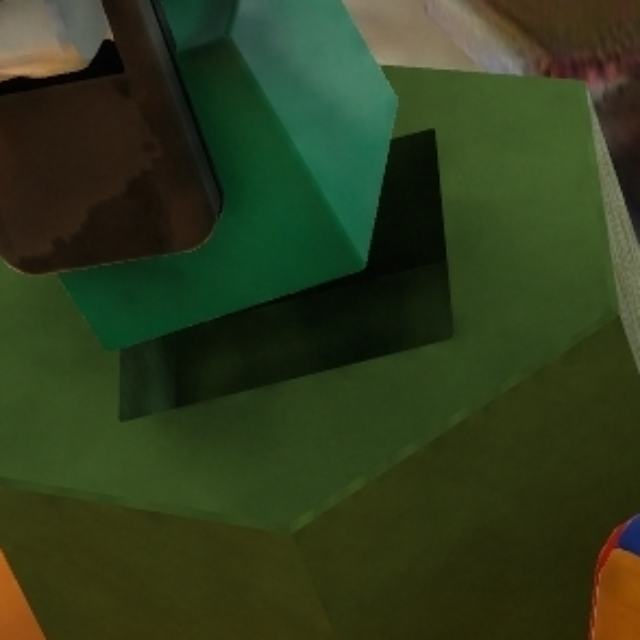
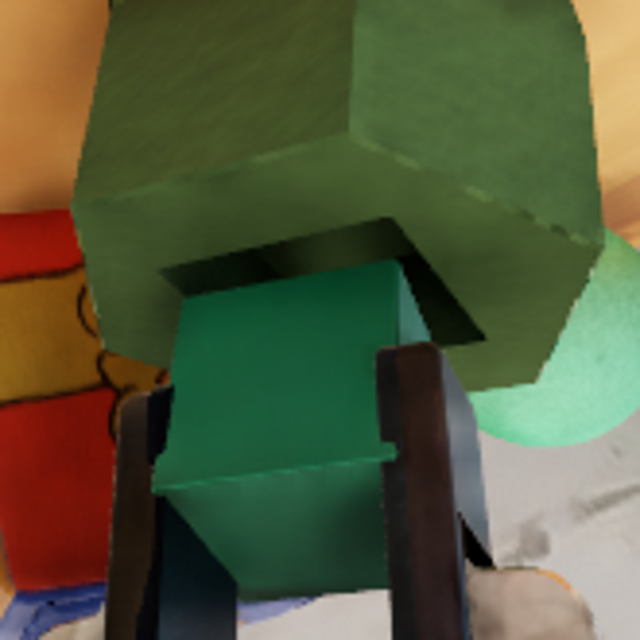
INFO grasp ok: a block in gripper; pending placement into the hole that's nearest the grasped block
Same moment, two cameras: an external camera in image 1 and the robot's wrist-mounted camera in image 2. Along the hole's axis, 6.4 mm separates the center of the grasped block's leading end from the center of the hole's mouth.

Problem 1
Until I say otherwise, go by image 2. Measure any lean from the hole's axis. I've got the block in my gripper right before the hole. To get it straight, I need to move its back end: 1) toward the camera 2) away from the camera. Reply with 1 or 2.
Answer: 2

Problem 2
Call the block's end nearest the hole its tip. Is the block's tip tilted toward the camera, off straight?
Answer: No.
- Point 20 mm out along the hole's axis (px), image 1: [220, 121]
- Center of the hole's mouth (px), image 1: [281, 271]

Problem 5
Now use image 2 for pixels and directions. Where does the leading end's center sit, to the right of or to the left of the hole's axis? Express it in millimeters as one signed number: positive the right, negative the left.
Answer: -0.4
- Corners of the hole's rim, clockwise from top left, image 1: [123, 209], [435, 127], [454, 338], [118, 423]
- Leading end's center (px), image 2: [322, 345]

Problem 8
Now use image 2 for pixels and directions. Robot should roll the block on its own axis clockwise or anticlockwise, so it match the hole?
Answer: anticlockwise
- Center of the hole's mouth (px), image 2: [327, 306]

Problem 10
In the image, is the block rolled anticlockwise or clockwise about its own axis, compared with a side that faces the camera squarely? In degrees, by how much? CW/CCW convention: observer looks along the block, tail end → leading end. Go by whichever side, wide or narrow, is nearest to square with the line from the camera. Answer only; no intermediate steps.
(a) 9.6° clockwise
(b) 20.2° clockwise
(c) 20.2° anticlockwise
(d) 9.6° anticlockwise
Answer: c

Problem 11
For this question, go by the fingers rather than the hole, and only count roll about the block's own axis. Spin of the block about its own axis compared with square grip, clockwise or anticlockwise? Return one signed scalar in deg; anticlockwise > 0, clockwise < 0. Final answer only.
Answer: -0.8
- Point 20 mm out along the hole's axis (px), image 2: [319, 440]
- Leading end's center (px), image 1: [255, 226]

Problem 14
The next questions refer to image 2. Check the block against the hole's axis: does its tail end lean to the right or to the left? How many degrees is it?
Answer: Right, 0.3°
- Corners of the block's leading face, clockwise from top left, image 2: [181, 296], [397, 255], [453, 391], [259, 420]
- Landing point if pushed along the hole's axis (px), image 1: [274, 273]
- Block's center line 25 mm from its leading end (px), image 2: [313, 508]
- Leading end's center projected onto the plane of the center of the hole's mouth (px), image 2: [324, 304]
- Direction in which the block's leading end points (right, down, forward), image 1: [0.46, 0.74, 0.48]
